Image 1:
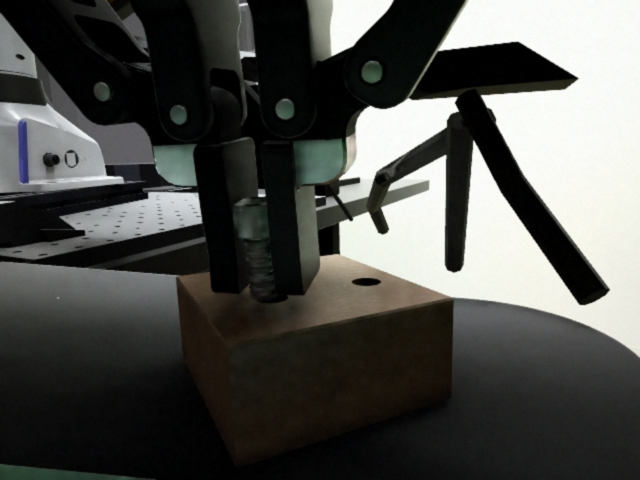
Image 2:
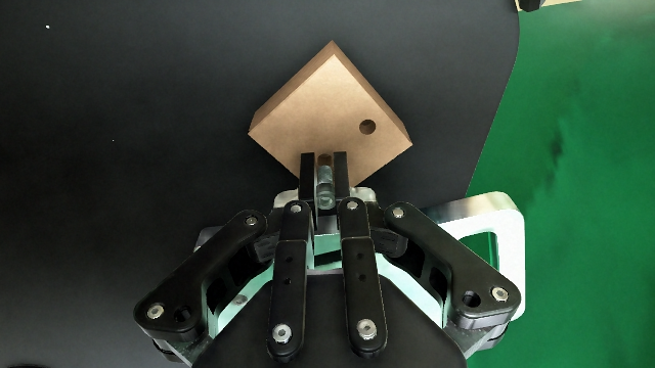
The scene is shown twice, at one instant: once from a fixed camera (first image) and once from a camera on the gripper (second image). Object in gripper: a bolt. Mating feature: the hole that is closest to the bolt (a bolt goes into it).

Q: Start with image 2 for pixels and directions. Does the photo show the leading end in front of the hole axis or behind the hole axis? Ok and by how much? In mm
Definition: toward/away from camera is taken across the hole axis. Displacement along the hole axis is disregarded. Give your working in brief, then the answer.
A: Image 2: leading end at [324, 170], hole at [324, 160]
Image 1: leading end at [264, 294], hole at [272, 298]
Let g be the gap along the axis, d the offset away from image 2's camera, and s the offset to the right in image 2
s ≈ -0.1 mm
In image 2 it looks 5.6 mm out along the axis: 0.51 g + 0.86 d = 5.6
In image 1 it looks 1.1 mm out along the axis: 0.95 g - 0.28 d - 0.11 s = 1.1
Solving: g = 2.6 mm, d = 5.0 mm
Answer: Behind, 5.0 mm

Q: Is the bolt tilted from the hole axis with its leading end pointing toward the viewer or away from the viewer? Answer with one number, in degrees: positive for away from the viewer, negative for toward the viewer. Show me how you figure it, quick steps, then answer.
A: Leading end at [324, 170]
20 mm back along its center line: [325, 195]
If it were straight, that would be at [325, 191]
The difference has a component of 3.6 px away from the viewer
At about 1.59 px/mm, that's 3.6 / 1.59 = 2.3 mm
Its back end leans asin(2.3 / 20) = 7° that way, so its leading end points toward the viewer
Answer: -7

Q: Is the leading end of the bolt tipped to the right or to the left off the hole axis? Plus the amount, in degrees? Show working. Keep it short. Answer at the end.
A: Leading end at [324, 170]
20 mm back along its center line: [325, 195]
If it were straight, that would be at [325, 191]
The difference has a component of 0.1 px to the right
At about 1.97 px/mm, that's 0.1 / 1.97 = 0.1 mm
Its back end leans asin(0.1 / 20) = 0° that way
Answer: 0°
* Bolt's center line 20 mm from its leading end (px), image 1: [257, 220]
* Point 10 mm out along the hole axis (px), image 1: [270, 262]
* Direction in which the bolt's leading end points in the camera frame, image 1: [0.06, 0.95, 0.29]
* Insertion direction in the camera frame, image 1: [0.03, 0.98, 0.19]
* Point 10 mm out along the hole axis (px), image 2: [325, 170]
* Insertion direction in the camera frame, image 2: [-0.02, -0.56, 0.83]
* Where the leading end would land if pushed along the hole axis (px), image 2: [324, 168]
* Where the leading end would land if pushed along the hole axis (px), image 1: [265, 303]
